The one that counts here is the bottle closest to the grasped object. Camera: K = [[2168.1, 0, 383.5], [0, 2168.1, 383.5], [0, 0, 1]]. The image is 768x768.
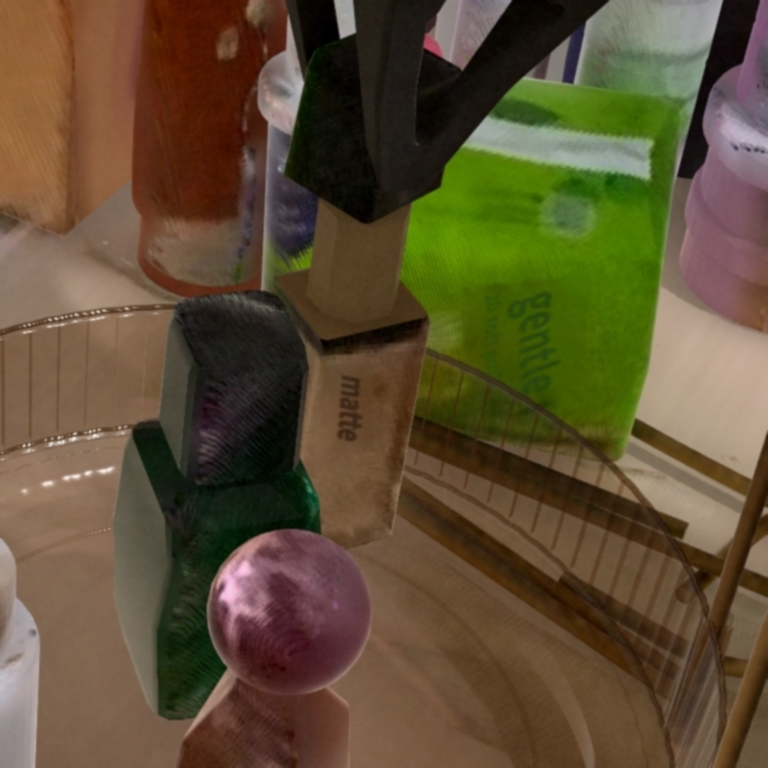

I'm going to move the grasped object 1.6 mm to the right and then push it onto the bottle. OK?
Not yet. Tilt the grasped object's tail end 3.5 deg to the left and 2.9 deg toward the viewer, pivoting on its leading end. Then make that move, and guide it straight on.
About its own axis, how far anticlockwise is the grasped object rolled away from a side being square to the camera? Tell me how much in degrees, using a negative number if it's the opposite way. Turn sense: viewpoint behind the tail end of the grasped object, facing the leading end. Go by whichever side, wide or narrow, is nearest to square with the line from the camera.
-32.9
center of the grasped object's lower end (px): (362, 179)
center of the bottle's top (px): (366, 199)
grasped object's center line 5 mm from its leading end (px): (366, 162)
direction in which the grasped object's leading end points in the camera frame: [-0.19, 0.78, 0.59]
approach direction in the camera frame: [-0.13, 0.76, 0.63]
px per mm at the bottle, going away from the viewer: 2.3
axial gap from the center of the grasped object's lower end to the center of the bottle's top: 5.3 mm
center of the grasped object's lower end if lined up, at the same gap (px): (368, 182)
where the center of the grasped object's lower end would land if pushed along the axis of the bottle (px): (360, 196)
